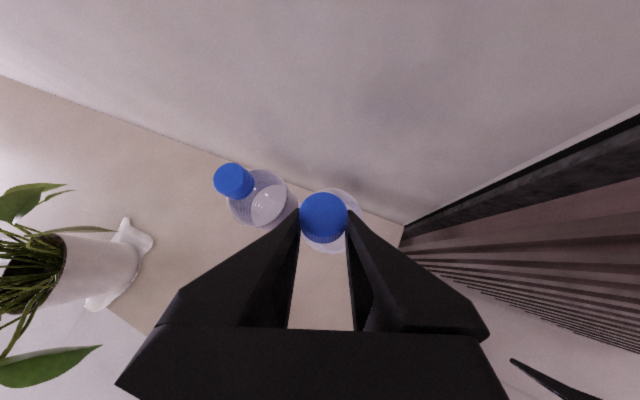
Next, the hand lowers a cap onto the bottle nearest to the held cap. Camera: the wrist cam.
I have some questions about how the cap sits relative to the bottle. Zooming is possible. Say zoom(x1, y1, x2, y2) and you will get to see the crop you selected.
zoom(280, 150, 410, 280)
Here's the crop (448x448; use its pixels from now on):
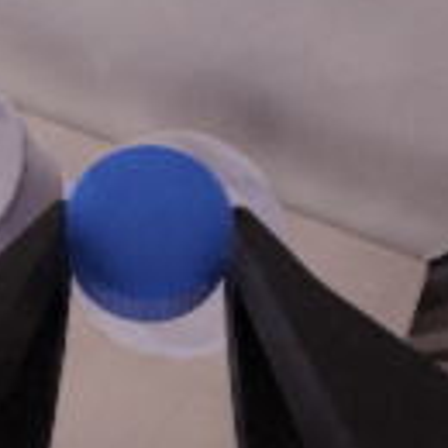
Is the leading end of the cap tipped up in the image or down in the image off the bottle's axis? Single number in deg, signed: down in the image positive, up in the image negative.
12
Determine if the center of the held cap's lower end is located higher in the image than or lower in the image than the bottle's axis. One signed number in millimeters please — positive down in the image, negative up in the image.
14
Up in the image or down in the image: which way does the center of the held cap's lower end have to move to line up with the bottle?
up
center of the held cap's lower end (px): [148, 243]
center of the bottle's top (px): [152, 196]
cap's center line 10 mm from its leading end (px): [149, 222]
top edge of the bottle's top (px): [151, 140]
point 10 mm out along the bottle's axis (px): [147, 184]
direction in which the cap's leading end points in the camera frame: [0.00, 0.47, 0.88]
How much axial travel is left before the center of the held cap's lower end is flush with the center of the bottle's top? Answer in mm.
Hard to tell from this far: about 17 to 32 mm. A closer look would help.
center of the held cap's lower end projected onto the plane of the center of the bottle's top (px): [158, 258]
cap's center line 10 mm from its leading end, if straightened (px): [141, 233]
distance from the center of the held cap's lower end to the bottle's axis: 14 mm
